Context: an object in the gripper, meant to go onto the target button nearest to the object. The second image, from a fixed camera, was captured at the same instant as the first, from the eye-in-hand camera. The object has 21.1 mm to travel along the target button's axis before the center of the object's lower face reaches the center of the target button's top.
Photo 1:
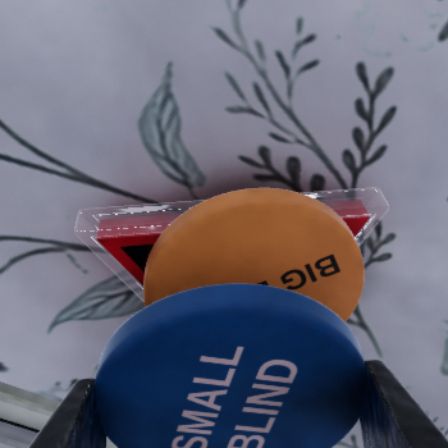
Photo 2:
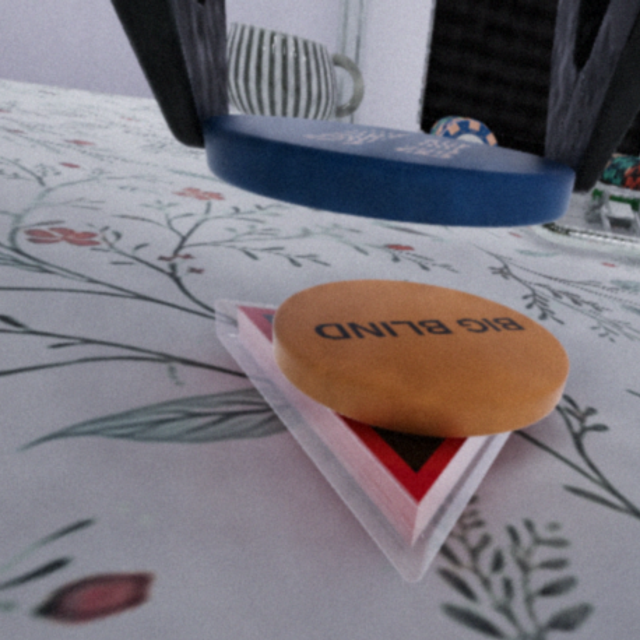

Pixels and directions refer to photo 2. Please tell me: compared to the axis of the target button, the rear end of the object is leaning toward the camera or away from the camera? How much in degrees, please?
toward, 1°
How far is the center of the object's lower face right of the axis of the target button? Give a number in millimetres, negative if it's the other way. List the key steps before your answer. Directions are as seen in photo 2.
Leading end at [398, 186], target button at [429, 327]
Gap along the axis ≈ 21.1 mm
Pushed straight on, it lands at [383, 322]
Its miss has a component of 45.8 px left
Scale that way ≈ 6.07 px/mm
Offset = 45.8 / 6.07 = 7.5 mm
=> -7.5
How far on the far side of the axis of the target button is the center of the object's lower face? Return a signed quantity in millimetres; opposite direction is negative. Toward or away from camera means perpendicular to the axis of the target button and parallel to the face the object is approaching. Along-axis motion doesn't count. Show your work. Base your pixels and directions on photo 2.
Photo 2: leading end at [398, 186], target button at [429, 327]
Photo 1: leading end at [231, 378], target button at [256, 294]
Let g be the gap along the axis, d the offset away from photo 2's camera, and s the offset to the right in photo 2
s ≈ -7.5 mm
In photo 2 it looks 19.1 mm out along the axis: 0.93 g + 0.37 d + 0.02 s = 19.1
In photo 1 it looks 14.2 mm out along the axis: 0.7 g - 0.69 d + 0.17 s = 14.2
Solving: g = 21.1 mm, d = -1.0 mm
=> -1.0
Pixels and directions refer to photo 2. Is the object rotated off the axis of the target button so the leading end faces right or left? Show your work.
Leading end at [398, 186]
10 mm back along its center line: [403, 106]
If it were straight, that would be at [407, 107]
The difference has a component of 4.6 px left
At about 7.62 px/mm, that's 4.6 / 7.62 = 0.6 mm
Its rear end leans asin(0.6 / 10) = 3° that way, so its leading end points right
=> right
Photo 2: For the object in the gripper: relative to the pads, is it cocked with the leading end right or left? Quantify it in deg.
0°
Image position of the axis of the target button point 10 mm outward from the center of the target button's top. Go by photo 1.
[263, 328]
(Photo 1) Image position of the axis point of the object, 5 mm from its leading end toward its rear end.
[232, 402]
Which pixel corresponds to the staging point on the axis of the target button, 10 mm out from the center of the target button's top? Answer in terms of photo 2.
[438, 268]
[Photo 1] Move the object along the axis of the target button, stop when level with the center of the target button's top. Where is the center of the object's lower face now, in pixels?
[222, 297]
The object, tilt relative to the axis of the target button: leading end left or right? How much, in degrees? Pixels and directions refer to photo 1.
right, 4°
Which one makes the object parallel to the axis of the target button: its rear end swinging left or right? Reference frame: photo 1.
right
